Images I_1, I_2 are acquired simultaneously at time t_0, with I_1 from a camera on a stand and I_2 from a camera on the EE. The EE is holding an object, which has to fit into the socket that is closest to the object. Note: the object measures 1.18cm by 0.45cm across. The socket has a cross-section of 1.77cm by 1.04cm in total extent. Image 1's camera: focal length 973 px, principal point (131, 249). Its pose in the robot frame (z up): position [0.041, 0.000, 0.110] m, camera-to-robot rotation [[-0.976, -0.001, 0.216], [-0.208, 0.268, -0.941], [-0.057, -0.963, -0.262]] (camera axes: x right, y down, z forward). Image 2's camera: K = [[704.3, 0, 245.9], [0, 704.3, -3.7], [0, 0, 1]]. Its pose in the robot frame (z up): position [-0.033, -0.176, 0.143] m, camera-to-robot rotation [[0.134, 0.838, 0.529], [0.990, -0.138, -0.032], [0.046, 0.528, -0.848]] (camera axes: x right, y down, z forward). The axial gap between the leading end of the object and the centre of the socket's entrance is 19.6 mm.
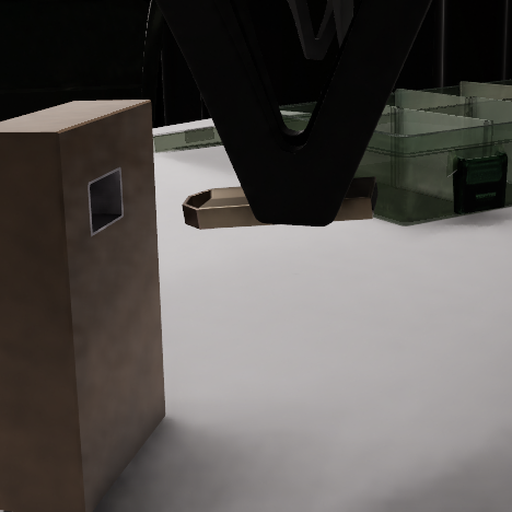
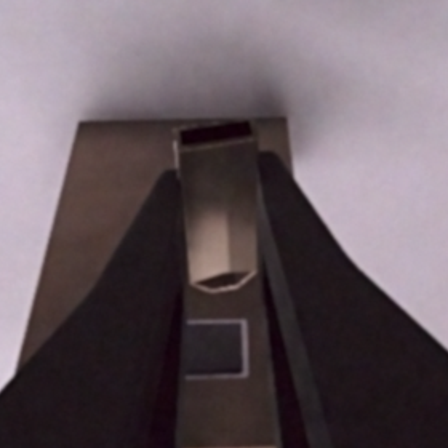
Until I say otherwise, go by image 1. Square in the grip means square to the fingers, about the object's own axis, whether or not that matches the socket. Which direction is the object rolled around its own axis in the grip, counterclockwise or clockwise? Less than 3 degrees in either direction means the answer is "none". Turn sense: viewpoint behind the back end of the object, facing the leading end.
counterclockwise

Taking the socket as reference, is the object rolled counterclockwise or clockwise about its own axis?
counterclockwise

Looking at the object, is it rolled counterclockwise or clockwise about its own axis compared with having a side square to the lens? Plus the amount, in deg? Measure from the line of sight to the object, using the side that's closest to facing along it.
21 degrees counterclockwise

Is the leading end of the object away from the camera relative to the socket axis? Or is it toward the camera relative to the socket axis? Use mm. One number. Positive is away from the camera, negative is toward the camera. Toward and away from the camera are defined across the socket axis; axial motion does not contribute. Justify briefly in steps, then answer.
Image 1: leading end at (186, 210), socket at (106, 200)
Image 2: leading end at (222, 279), socket at (195, 348)
Let g be the gap along the axis, d the offset away from image 1's camera, and s the offset downward in image 1
s ≈ 1.6 mm
In image 1 it looks 16.3 mm out along the axis: 0.93 g + 0.37 d = 16.3
In image 2 it looks 5.4 mm across the axis (right is positive): -0.95 d + 0.3 s = 5.4
Solving: g = 19.6 mm, d = -5.2 mm
=> -5.2

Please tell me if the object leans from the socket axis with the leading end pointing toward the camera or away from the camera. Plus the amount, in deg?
1 degree away

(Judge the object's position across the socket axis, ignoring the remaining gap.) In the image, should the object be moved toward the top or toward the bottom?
Top

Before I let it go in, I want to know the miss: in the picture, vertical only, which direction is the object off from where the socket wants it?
Down

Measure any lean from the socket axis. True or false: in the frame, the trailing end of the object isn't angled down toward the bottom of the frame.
True

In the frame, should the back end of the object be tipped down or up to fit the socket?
down

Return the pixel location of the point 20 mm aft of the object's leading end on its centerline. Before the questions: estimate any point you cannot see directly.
(283, 203)

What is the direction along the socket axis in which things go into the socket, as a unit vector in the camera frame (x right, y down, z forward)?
[-0.94, -0.04, 0.34]

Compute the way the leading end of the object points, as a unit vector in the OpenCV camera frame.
[-0.93, 0.05, 0.35]

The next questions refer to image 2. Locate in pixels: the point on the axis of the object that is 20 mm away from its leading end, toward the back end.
(219, 208)

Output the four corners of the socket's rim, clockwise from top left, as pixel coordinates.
(151, 324), (242, 322), (243, 374), (146, 377)

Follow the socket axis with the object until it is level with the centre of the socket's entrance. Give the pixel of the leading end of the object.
(224, 345)

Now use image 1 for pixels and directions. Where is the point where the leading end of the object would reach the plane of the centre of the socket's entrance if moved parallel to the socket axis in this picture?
(97, 207)

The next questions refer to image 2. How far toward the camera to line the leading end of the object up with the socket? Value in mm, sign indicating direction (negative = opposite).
0.1
